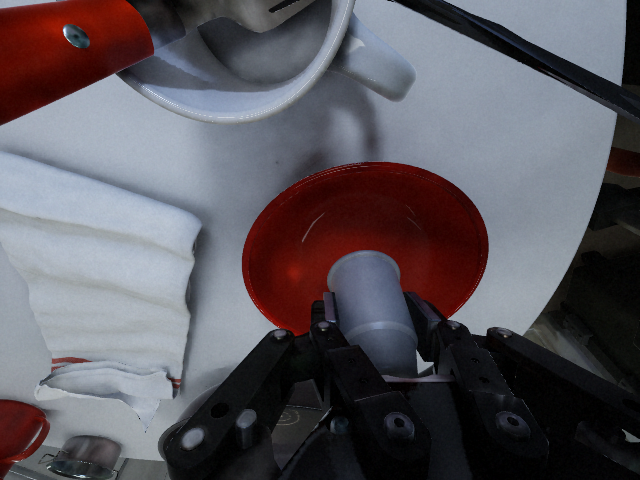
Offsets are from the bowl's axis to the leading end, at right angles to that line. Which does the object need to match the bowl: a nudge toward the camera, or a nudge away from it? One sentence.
It needs a nudge away from the camera.
